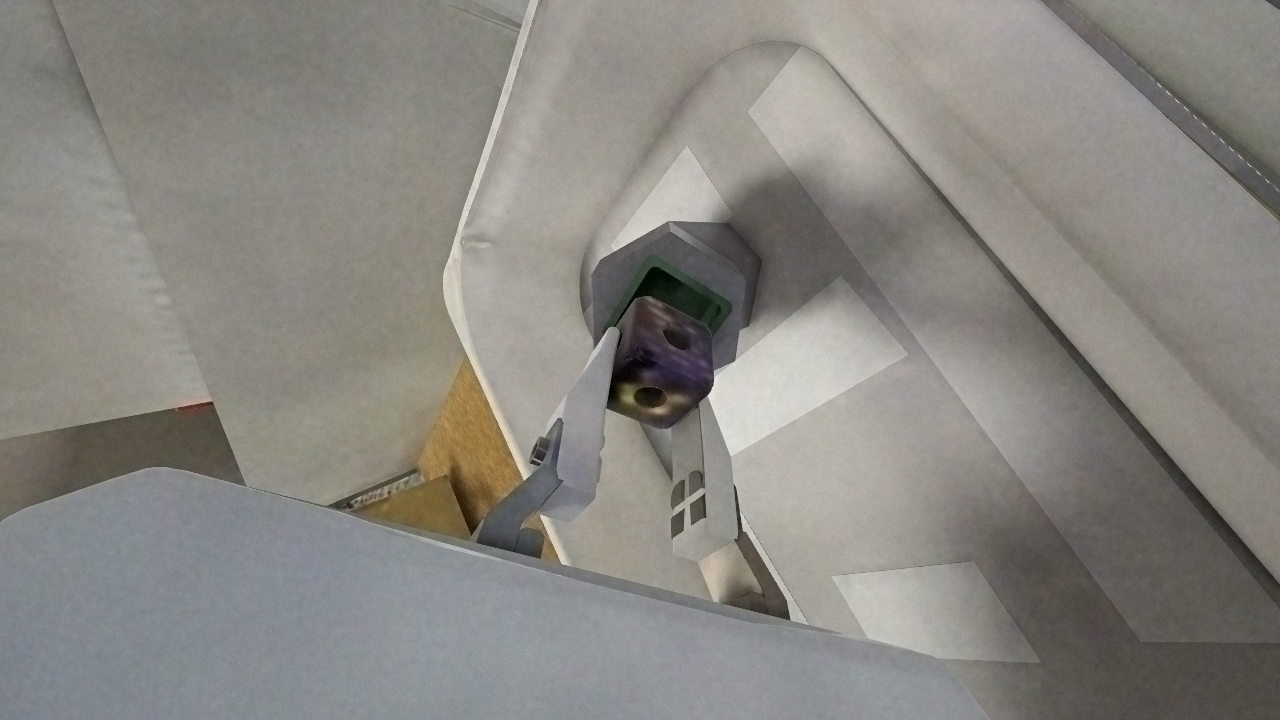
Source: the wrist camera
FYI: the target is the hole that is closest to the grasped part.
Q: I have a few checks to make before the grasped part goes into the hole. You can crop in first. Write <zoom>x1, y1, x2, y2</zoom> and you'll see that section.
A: <zoom>520, 180, 780, 440</zoom>
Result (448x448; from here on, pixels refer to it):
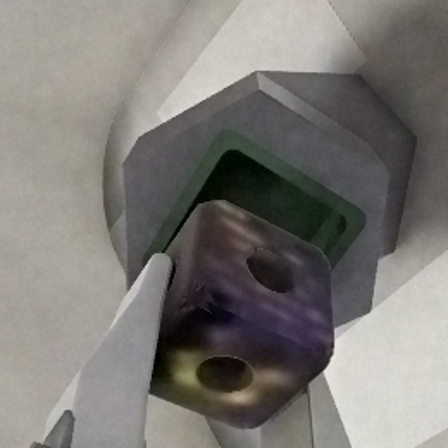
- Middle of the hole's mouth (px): [251, 242]
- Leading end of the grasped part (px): [235, 266]
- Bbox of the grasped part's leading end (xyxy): [144, 187, 332, 331]
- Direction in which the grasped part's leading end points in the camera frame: [0.09, -0.71, 0.70]
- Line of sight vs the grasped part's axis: 42°
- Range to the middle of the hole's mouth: 18.4 cm
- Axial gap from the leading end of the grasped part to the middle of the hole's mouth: 17 mm
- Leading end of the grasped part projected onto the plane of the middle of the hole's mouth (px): [235, 241]

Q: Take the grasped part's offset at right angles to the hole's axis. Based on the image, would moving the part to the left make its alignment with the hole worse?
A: Yes

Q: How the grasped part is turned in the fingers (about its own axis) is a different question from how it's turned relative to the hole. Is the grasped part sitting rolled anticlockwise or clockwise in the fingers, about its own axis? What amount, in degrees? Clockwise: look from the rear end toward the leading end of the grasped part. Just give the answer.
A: Anticlockwise, 1°

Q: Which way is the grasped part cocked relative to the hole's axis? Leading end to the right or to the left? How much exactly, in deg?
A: Right, 3°

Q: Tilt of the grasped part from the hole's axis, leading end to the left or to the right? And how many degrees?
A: Right, 3°

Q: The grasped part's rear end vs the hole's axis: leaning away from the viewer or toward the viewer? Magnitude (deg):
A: Away, 19°

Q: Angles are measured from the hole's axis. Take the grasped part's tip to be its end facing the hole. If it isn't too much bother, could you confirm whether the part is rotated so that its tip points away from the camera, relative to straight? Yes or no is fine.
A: No
